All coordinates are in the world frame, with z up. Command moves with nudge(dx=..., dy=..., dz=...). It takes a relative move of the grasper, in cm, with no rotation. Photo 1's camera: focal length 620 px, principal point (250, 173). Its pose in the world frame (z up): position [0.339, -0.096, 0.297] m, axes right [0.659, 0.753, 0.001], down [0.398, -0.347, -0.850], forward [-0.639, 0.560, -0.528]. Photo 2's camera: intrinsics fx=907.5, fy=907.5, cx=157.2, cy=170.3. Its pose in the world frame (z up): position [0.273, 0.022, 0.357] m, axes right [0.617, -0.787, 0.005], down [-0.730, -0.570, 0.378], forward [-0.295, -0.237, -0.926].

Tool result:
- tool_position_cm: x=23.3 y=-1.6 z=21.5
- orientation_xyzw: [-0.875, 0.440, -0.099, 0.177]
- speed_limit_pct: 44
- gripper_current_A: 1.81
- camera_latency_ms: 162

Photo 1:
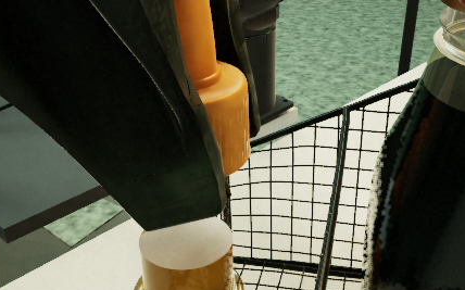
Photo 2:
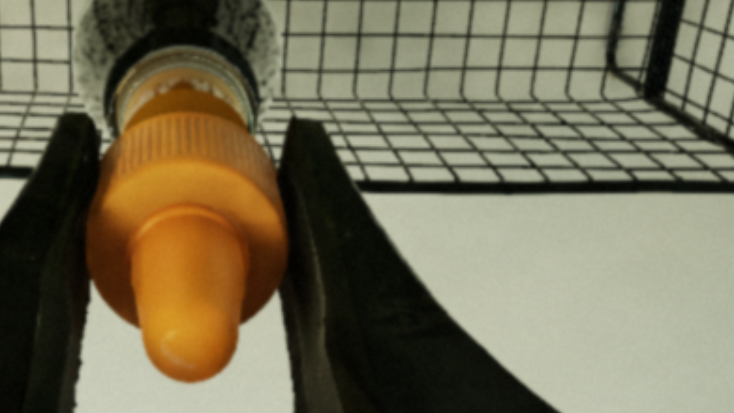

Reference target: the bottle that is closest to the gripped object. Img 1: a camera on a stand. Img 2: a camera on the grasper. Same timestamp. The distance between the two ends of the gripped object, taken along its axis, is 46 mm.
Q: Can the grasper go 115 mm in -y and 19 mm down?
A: nudge(dx=0.0, dy=-11.5, dz=-1.9)
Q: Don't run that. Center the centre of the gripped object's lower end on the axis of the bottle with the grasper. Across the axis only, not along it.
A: nudge(dx=-0.1, dy=-0.2, dz=0.0)
